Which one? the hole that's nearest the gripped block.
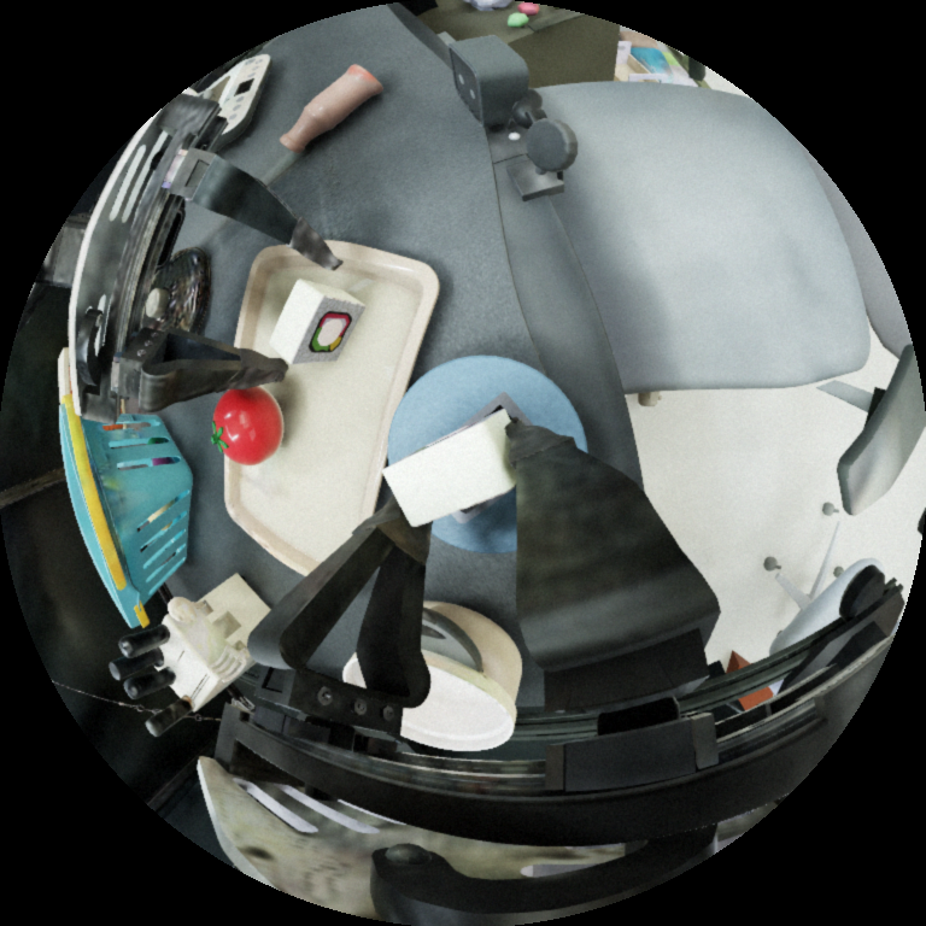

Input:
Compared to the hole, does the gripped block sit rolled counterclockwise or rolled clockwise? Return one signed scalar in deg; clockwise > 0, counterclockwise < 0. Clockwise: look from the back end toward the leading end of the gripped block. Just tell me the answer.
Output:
15

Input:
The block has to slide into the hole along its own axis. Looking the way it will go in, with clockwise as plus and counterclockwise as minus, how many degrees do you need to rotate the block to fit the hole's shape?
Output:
-15°

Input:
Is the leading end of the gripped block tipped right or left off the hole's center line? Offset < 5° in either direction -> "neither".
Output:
neither

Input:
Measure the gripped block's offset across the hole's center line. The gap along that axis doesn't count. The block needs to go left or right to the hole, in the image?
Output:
Right

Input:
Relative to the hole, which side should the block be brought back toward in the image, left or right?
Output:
Right

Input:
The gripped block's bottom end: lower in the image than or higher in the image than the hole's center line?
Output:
Higher

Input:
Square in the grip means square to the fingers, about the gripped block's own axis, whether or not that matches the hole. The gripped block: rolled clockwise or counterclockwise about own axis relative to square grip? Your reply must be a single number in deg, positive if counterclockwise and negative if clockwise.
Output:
-1

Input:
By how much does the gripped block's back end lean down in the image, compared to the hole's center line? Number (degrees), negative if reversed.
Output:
0
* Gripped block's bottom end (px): [474, 452]
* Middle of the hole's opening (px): [481, 462]
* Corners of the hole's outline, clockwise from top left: [424, 468], [499, 403], [543, 456], [465, 515]
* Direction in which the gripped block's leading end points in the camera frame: [0.30, -0.27, 0.91]
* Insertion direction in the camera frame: [0.26, -0.27, 0.93]
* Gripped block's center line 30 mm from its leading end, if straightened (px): [451, 475]
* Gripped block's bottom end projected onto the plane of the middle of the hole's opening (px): [478, 448]
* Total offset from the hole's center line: 6 mm
